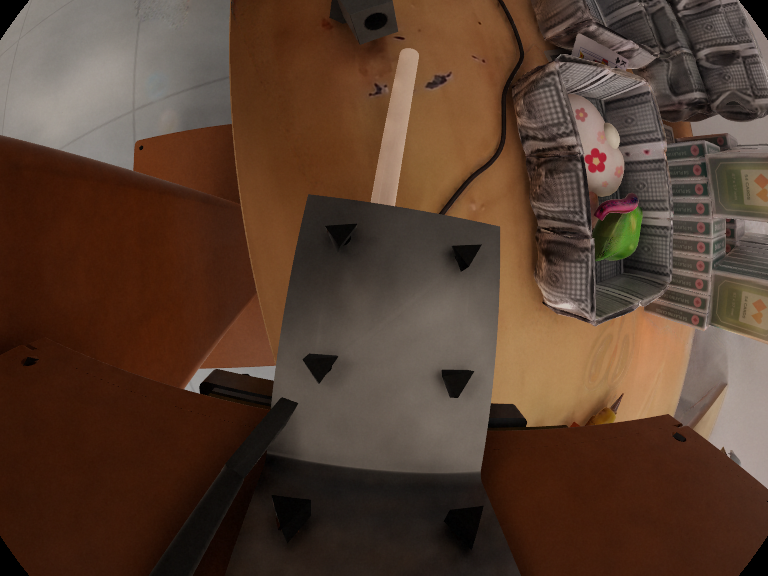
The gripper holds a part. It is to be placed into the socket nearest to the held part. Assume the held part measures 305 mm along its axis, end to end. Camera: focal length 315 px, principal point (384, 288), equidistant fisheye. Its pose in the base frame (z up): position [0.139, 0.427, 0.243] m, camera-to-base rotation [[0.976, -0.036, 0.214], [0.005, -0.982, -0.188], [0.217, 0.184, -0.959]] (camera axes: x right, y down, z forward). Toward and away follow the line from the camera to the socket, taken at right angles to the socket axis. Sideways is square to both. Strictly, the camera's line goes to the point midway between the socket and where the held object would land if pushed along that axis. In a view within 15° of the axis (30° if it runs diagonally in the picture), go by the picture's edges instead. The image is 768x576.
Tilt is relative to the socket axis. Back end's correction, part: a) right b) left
a
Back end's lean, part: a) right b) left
b
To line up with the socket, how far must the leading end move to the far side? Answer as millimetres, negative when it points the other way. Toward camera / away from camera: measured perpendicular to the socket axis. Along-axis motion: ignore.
-6.6
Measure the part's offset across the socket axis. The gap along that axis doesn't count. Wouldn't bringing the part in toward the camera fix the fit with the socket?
Yes
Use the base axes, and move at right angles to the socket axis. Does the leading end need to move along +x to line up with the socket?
no
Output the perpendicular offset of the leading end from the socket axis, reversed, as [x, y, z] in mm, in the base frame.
[-8.2, -1.7, 2.5]
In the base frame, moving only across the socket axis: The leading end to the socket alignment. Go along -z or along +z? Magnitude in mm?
+z, 2.5 mm
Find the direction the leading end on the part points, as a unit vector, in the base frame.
[0.18, 0.96, -0.22]
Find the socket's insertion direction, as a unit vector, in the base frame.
[-0.29, 0.90, -0.32]
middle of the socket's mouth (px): (375, 21)
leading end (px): (409, 54)
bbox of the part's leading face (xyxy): [400, 48, 418, 60]
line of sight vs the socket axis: 41°
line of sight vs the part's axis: 43°
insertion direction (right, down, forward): [-0.35, -0.93, 0.08]
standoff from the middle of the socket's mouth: 33.5 mm
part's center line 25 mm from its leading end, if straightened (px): (427, 83)
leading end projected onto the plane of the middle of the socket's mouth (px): (388, 23)
